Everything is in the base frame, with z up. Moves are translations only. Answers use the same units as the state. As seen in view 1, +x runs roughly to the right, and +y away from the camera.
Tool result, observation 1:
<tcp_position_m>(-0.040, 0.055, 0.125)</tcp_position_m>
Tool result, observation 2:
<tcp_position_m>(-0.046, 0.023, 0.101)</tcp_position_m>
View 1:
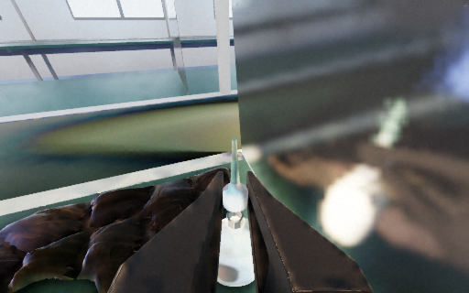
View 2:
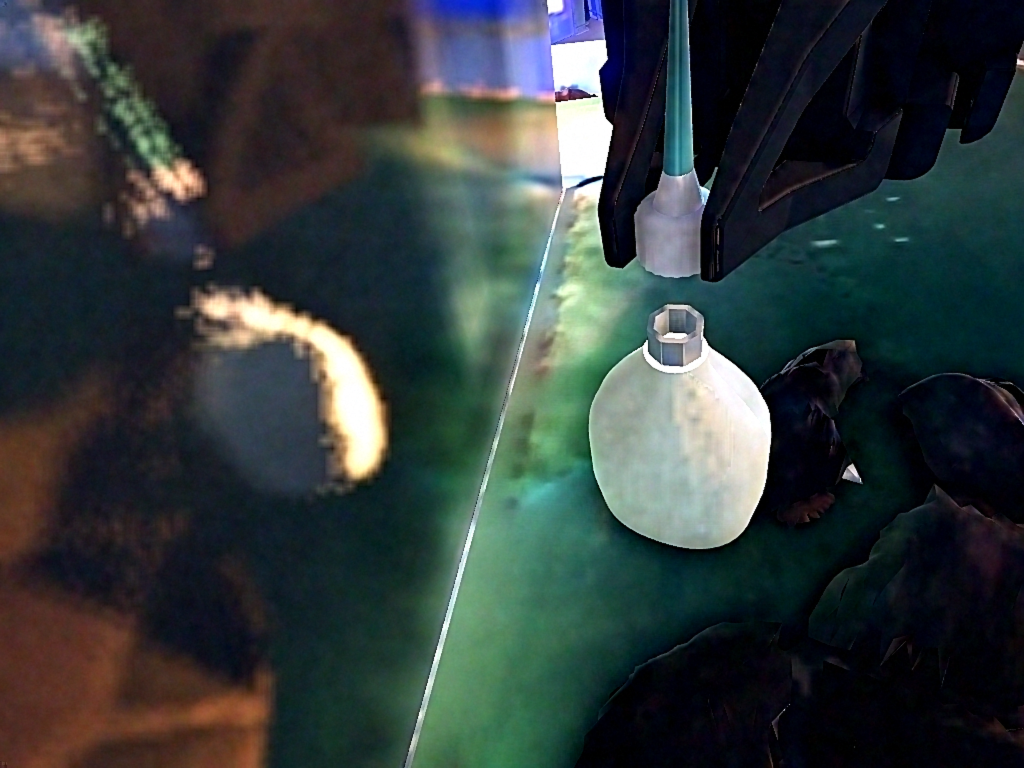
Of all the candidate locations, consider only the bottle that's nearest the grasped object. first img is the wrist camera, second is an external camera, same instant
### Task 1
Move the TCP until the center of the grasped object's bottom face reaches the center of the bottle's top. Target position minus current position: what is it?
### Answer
(0.000, 0.003, -0.017)
